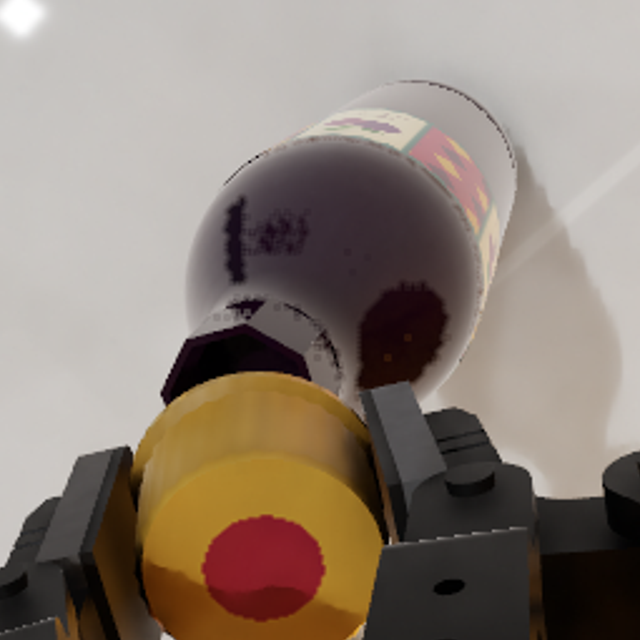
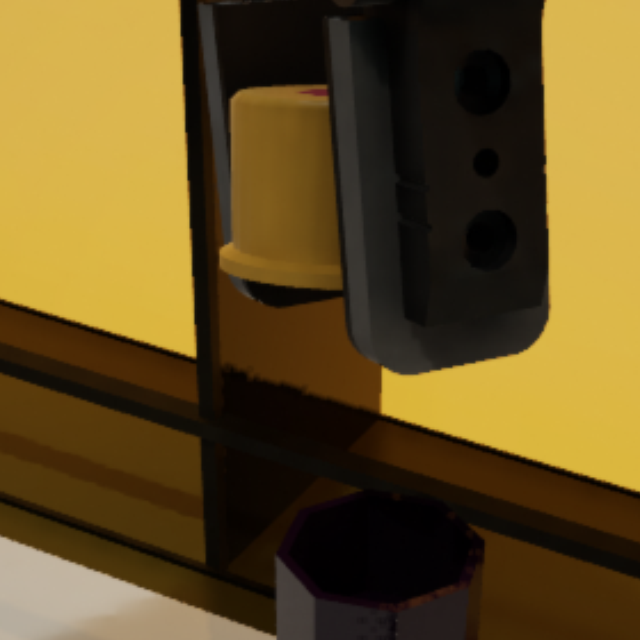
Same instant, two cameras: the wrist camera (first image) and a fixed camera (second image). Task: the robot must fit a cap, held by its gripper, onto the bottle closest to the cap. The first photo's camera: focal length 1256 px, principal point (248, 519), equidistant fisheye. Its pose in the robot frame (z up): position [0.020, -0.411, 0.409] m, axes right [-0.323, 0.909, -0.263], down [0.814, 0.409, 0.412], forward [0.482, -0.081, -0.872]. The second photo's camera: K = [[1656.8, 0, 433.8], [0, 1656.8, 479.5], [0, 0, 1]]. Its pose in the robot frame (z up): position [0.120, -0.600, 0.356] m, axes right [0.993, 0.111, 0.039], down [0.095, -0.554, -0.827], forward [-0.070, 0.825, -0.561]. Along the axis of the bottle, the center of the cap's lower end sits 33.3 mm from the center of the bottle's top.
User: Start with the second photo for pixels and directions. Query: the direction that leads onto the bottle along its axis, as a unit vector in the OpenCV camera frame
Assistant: [-0.04, 0.83, 0.56]

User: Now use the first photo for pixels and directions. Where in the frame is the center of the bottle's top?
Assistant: (240, 404)

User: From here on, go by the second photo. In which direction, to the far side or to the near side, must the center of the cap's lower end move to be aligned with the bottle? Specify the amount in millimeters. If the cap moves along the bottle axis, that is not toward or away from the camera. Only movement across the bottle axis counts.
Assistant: near side, 11 mm

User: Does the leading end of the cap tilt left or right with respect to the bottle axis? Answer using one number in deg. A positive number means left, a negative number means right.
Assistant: -0.6

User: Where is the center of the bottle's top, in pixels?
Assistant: (381, 546)

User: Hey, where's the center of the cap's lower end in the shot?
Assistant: (359, 265)

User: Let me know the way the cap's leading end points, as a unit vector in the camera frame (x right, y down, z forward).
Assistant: [-0.02, 0.96, 0.29]

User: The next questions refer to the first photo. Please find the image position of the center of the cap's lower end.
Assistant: (256, 490)

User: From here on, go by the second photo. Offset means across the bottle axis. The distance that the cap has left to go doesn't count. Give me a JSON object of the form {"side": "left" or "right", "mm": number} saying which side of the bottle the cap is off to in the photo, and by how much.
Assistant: {"side": "left", "mm": 3}

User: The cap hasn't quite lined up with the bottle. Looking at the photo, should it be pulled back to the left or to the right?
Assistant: It should be pulled back to the right.

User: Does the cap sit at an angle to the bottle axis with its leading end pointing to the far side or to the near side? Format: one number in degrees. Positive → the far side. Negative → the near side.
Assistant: -17.4

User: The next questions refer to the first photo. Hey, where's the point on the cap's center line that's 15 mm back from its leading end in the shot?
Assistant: (261, 548)

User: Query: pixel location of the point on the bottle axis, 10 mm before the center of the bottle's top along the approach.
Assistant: (222, 427)

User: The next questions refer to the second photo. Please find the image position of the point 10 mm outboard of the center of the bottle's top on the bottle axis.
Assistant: (383, 480)

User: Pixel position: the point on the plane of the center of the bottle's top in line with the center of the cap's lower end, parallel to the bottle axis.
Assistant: (356, 495)

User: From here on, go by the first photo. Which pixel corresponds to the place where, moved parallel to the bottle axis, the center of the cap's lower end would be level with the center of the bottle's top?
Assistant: (313, 405)
